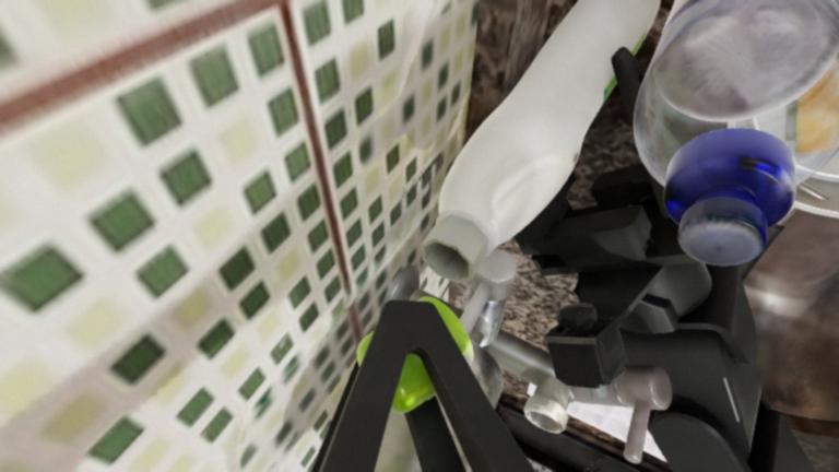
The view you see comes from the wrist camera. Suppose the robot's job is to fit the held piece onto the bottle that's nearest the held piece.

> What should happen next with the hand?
Swing the held piece's tail end 22° to the right and 2° further from the camera, pivoting on its leading end. Shift the held piece 12 mm to the left and 5 mm nearer to the camera. Then guide it straight on.
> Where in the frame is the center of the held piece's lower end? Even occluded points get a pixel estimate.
[444, 331]
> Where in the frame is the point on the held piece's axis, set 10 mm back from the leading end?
[421, 348]
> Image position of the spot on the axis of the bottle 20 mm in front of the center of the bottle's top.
[417, 305]
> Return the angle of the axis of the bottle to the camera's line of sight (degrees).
56°
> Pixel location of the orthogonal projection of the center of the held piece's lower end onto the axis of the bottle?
[417, 305]
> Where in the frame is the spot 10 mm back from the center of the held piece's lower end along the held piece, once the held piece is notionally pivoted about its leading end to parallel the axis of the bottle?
[430, 357]
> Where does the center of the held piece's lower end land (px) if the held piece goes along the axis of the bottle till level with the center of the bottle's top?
[470, 286]
